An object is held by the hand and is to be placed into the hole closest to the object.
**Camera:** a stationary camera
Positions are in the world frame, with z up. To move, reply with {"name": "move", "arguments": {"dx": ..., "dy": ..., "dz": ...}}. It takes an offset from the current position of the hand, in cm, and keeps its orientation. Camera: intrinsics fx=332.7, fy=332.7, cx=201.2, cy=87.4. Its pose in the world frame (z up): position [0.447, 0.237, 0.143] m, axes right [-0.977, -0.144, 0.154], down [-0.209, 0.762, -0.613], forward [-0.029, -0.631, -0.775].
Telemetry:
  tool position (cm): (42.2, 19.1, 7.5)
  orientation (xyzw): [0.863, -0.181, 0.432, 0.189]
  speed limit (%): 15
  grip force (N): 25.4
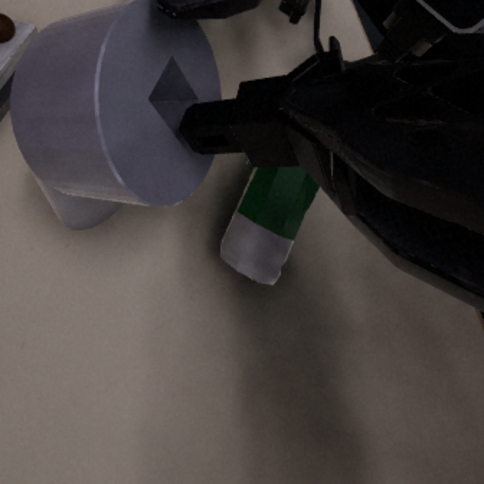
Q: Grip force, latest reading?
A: 25.4 N
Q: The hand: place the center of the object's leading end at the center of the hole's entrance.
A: {"name": "move", "arguments": {"dx": 0.6, "dy": -0.5, "dz": 0.6}}
